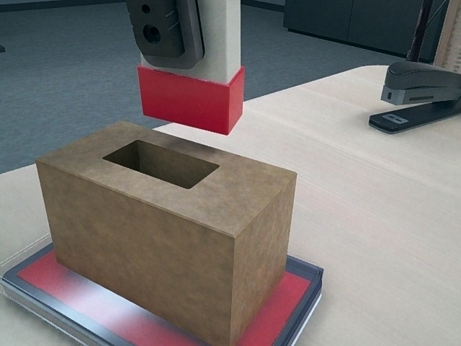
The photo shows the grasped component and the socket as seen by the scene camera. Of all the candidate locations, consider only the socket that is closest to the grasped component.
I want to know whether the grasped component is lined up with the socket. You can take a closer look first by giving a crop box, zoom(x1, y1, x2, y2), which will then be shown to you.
zoom(60, 0, 340, 280)
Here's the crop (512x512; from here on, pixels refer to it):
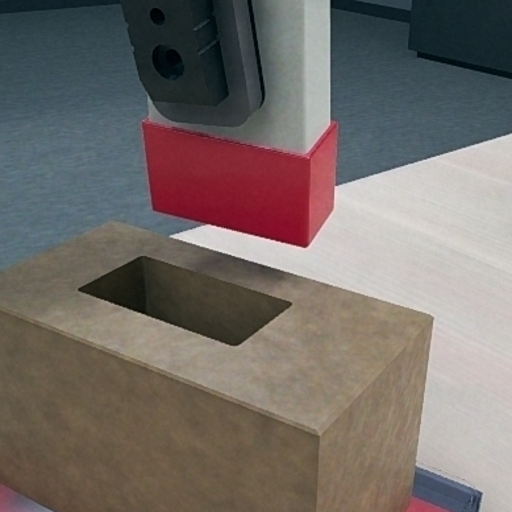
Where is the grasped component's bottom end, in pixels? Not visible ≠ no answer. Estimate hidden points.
(243, 209)
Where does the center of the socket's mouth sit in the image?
(184, 296)
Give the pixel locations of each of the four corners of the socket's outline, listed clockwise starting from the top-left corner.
(75, 289), (142, 254), (294, 303), (236, 347)
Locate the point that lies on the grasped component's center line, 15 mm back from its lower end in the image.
(241, 150)
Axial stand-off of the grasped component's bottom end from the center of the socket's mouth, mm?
12.1 mm
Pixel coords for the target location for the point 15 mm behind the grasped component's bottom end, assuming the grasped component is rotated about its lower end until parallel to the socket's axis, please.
(242, 145)
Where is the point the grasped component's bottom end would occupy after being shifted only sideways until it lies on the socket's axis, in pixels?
(181, 244)
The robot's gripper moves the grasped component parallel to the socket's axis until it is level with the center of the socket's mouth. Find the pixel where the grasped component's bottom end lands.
(243, 257)
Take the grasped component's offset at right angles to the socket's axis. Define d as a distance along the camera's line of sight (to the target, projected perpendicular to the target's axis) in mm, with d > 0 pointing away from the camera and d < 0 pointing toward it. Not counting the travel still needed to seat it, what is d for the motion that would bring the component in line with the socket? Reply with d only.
-18.6
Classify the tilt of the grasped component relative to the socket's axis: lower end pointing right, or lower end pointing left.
right
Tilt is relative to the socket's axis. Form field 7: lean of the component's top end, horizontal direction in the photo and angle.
Left, 2°
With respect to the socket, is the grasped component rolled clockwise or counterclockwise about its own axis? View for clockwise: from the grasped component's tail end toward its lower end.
counterclockwise
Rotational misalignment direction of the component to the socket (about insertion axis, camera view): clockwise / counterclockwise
counterclockwise
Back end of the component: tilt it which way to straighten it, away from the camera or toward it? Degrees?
Away from the camera, 11°
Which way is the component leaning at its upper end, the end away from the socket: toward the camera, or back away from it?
Toward the camera
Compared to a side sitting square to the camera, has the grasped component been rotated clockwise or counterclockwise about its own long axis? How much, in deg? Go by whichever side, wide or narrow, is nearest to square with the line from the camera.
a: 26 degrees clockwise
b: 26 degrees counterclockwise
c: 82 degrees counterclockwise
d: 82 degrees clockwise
a
